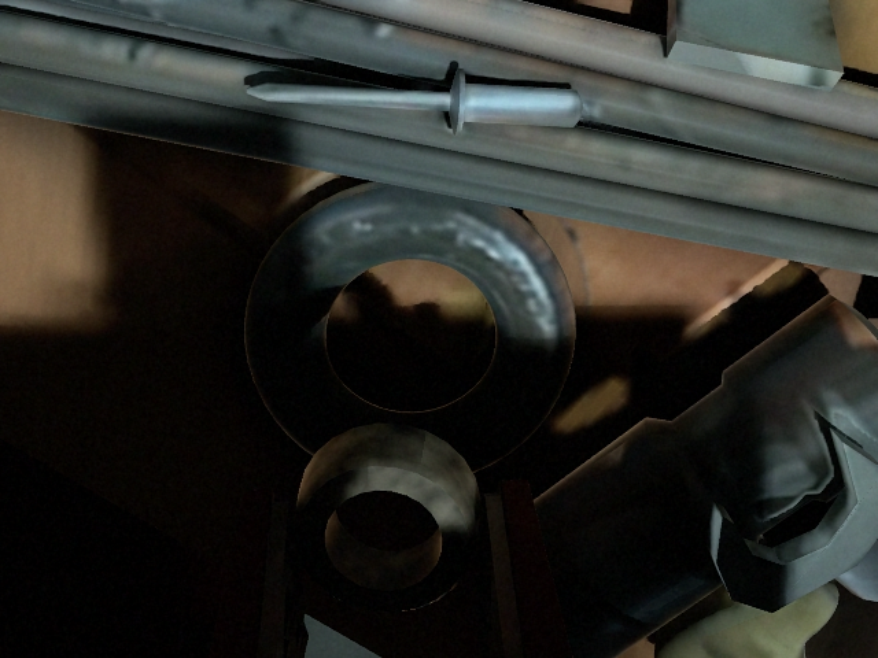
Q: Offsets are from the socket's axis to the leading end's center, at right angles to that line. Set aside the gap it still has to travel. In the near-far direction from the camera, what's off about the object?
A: It's too far from the camera.
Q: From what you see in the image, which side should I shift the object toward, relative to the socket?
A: The right
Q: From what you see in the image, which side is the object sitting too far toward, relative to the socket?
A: The left
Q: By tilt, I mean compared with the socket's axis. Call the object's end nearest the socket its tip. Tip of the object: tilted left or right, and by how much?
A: Right by 5°
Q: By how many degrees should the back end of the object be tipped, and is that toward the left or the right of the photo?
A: 5°, toward the right.
